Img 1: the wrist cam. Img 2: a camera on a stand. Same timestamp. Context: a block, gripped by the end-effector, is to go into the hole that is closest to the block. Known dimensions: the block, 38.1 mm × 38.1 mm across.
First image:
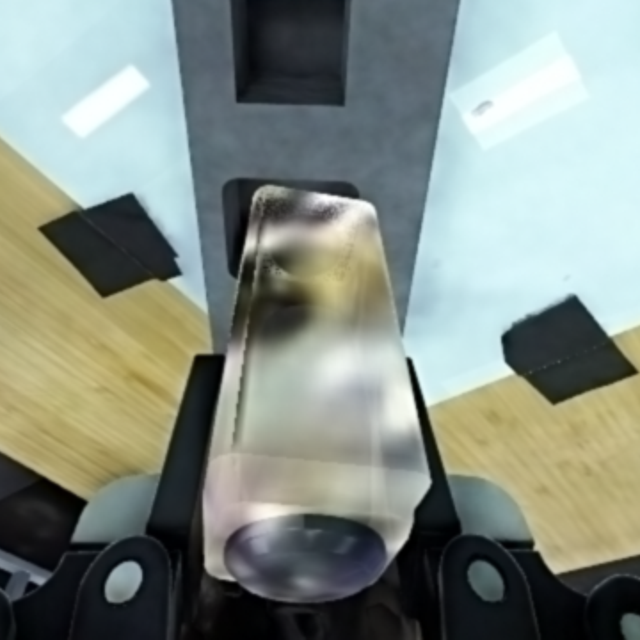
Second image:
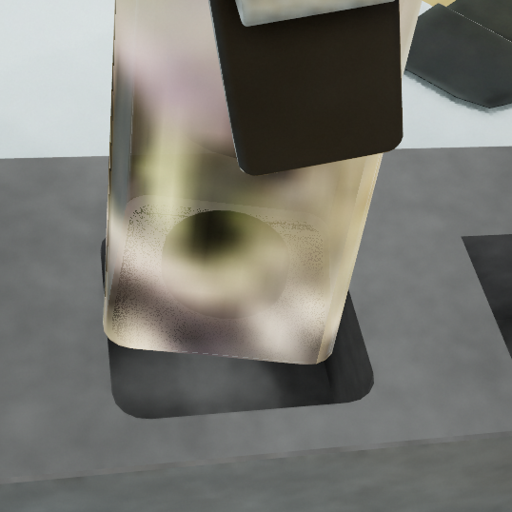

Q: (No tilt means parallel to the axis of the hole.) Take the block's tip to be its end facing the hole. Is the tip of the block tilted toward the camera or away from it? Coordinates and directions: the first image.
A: toward
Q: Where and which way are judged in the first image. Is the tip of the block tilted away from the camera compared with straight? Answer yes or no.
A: no
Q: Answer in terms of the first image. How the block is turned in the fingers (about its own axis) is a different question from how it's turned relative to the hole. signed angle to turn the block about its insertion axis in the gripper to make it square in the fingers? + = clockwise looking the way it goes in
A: -10°
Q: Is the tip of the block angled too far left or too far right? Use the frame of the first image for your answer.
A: Too far left
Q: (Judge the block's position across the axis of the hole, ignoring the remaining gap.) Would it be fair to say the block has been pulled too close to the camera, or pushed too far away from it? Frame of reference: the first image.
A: pulled
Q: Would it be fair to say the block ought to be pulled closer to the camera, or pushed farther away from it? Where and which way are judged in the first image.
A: pushed
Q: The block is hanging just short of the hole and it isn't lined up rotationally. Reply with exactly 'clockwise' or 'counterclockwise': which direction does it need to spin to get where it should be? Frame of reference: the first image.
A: counterclockwise
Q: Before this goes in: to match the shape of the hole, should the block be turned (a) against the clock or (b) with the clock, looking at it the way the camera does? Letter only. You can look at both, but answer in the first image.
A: a
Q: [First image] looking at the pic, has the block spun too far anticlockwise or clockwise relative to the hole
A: clockwise
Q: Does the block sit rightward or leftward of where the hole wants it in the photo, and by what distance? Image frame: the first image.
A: Rightward, 5 mm
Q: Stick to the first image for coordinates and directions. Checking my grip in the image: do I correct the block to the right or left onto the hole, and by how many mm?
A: Left, 5 mm
